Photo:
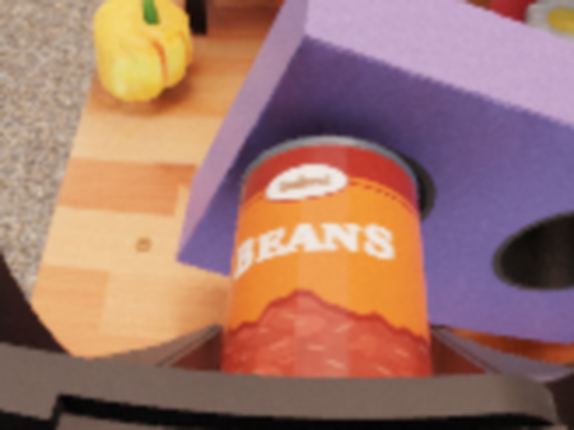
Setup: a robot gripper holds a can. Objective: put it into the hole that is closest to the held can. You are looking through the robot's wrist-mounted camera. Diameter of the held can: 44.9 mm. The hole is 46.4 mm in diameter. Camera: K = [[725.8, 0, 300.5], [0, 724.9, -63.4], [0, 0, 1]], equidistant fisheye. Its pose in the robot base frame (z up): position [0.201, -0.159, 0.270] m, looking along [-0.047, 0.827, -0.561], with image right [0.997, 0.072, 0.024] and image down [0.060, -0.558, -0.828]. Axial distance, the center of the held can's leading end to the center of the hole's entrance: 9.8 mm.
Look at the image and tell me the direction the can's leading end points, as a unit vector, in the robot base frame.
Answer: [-0.03, 1.00, -0.07]
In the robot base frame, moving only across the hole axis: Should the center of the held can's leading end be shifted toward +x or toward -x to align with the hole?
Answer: +x
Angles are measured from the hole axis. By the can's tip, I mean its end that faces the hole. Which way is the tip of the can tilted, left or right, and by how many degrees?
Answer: Left, 2 degrees
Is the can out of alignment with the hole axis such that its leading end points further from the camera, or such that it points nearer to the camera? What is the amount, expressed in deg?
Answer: 4° further
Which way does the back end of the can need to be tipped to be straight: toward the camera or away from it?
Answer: The back end needs to be tipped away from the camera.
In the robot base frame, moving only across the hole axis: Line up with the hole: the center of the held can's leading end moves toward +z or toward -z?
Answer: -z
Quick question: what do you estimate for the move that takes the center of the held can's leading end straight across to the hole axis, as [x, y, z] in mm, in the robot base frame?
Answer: [4.2, 0.0, -15.2]
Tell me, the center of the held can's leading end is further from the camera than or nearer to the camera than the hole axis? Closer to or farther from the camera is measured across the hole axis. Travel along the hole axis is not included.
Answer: nearer
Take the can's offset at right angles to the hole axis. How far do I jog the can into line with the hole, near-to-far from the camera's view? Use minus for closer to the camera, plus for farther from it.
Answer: +15.3 mm
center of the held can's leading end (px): (329, 194)
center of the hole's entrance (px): (343, 198)
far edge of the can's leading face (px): (327, 245)
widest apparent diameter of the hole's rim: 167 px
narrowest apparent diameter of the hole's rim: 95 px
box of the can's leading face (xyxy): [240, 134, 417, 245]
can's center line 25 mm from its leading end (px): (327, 276)
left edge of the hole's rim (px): (259, 194)
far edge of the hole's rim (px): (340, 242)
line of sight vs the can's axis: 51°
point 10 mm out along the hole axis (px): (341, 228)
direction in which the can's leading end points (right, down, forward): [0.04, -0.50, 0.86]
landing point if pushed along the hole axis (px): (330, 165)
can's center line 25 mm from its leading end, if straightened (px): (324, 279)
